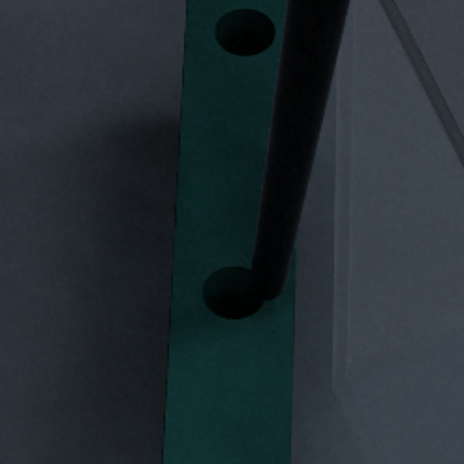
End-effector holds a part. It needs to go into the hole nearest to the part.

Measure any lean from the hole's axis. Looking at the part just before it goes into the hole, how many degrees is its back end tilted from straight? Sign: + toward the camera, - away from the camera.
+2°
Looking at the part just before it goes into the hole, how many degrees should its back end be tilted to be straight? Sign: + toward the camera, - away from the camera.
-2°
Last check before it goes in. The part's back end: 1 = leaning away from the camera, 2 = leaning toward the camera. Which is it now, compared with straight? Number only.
2
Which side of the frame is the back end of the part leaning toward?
Right
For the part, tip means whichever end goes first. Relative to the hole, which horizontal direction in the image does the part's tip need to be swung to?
Right
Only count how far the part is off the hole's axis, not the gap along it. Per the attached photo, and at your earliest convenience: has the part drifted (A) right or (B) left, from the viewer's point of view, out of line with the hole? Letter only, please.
A
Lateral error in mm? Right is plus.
3.9 mm
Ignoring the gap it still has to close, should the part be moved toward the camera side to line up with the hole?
No
